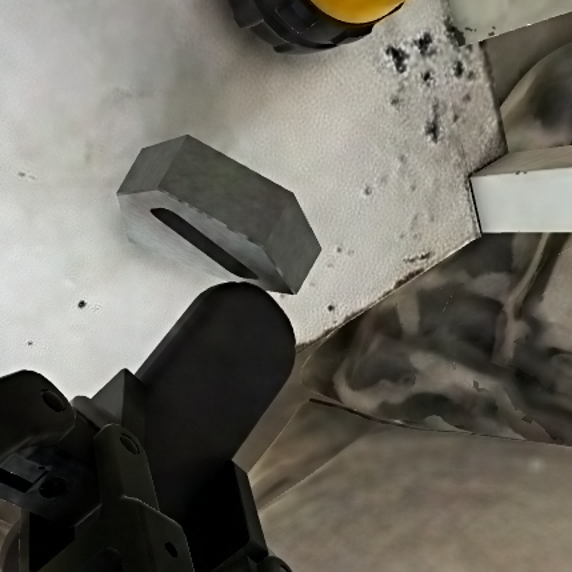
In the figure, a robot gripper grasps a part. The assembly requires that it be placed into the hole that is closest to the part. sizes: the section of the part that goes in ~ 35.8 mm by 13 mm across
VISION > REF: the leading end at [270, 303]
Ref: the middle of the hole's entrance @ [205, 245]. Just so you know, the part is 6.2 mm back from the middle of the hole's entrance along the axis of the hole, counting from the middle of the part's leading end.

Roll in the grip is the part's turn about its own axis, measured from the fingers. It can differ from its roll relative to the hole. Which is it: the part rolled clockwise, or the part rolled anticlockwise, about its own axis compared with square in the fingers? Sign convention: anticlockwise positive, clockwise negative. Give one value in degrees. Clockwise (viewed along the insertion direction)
-3
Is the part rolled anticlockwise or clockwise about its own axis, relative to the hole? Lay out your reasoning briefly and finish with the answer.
Across its leading end, its midline runs from [251, 282] to [287, 324]
Matched to the hole, that would run from [253, 281] to [286, 324]
So it's rolled about 4° anticlockwise
=> Anticlockwise
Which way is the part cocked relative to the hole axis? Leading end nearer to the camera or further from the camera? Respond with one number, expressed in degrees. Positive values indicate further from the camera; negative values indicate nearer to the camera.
14
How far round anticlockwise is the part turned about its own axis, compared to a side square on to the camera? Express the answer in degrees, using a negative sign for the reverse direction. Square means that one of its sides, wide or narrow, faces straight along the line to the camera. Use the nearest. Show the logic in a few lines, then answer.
Across its leading end, its midline runs from [251, 282] to [287, 324]
Square to the camera, that would run from [246, 285] to [294, 321]
So it's rolled about 26° clockwise
=> -26
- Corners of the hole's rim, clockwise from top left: [144, 209], [168, 207], [264, 280], [236, 277]
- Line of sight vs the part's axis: 63°
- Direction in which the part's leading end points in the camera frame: [0.59, -0.76, 0.27]
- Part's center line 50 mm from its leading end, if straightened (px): [191, 444]
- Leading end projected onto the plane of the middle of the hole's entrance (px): [279, 286]
